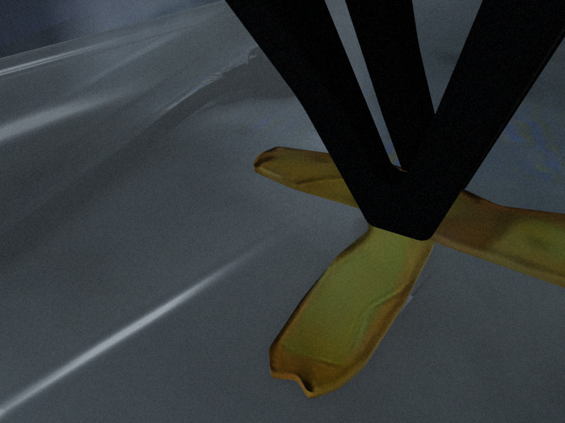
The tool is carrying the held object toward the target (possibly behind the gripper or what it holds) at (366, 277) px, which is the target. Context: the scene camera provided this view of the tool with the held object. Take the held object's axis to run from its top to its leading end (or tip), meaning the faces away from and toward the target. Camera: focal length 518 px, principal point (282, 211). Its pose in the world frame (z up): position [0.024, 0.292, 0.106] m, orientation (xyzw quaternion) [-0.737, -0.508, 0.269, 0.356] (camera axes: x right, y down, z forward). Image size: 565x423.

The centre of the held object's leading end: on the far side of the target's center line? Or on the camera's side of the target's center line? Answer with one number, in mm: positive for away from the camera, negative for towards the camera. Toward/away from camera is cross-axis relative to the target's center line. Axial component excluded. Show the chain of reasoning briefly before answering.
Leading end at (401, 199), target at (366, 277)
Gap along the axis ≈ 27.2 mm
Pushed straight on, it lands at (391, 281)
Its miss has a component of 1.3 px towards the camera
Scale that way ≈ 2.6 px/mm
Offset = 1.3 / 2.6 = 0.5 mm
=> -0.5
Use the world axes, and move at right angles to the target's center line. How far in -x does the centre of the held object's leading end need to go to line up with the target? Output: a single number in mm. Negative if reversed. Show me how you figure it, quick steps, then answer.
Move right ≈ -6.6 mm, along [0.54, 0.84, 0.00]
Move away from the camera ≈ 0.5 mm, along [-0.84, 0.54, 0.00]
x: -6.6 × 0.54 + 0.5 × -0.84 = -4.0 mm
=> 4.0
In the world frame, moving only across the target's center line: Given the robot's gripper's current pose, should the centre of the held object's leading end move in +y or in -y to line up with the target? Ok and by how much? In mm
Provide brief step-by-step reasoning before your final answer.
Move right ≈ -6.6 mm, along [0.54, 0.84, 0.00]
Move away from the camera ≈ 0.5 mm, along [-0.84, 0.54, 0.00]
y: -6.6 × 0.84 + 0.5 × 0.54 = -5.3 mm
=> -y, 5.3 mm
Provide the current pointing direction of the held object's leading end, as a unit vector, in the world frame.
[0.01, 0.02, -1.00]
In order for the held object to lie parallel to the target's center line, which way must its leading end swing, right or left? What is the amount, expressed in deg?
Left, 1°
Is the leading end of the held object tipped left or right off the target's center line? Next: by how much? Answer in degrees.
Right, 1°
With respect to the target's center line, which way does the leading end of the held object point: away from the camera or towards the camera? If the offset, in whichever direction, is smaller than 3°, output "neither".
neither
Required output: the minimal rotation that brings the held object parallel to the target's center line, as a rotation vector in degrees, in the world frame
[-1, 0, 0]
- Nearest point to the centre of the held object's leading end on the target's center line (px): (373, 195)
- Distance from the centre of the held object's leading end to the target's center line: 6.6 mm
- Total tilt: 1°
